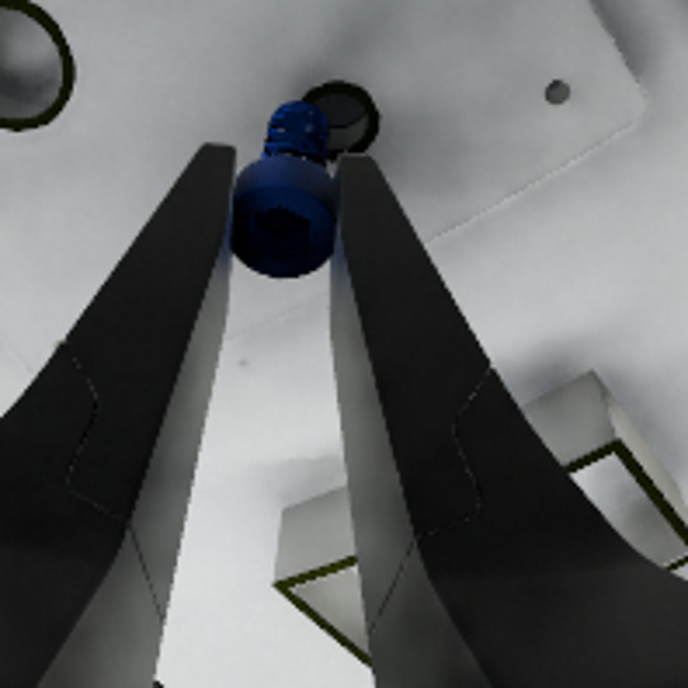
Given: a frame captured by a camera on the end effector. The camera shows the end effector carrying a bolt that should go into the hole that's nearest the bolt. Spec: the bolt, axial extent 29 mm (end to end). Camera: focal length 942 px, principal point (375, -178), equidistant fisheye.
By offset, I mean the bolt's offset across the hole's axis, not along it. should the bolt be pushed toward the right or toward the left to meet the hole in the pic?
toward the right
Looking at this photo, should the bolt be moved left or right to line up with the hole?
It should be moved right.
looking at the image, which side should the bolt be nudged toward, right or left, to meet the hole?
right
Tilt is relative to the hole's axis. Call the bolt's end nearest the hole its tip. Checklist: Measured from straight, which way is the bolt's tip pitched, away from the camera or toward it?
The tip is pitched 4° toward the camera.
